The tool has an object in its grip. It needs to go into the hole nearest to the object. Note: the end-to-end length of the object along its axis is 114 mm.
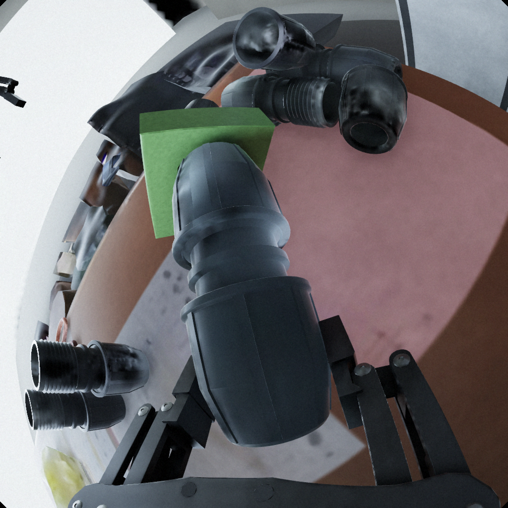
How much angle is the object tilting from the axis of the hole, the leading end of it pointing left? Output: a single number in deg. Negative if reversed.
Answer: -7
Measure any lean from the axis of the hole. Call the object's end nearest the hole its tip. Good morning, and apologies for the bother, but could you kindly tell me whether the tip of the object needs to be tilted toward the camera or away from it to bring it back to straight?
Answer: Away
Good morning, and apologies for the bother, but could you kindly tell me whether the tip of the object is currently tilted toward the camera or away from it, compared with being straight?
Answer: Toward
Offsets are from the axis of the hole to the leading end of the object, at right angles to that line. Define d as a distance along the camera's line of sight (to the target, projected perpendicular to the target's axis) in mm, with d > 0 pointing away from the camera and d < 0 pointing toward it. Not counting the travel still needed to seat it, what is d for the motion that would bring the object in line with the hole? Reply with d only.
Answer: 10
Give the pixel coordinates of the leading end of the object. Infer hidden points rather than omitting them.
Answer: (214, 168)
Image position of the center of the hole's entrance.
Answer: (214, 175)
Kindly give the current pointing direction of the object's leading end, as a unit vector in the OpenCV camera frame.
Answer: [-0.24, -0.87, 0.42]
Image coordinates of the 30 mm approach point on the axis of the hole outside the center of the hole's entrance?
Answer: (231, 214)
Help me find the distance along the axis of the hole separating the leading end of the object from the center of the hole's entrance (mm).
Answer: 6
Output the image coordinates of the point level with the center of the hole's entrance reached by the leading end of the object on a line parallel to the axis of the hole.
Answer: (211, 161)
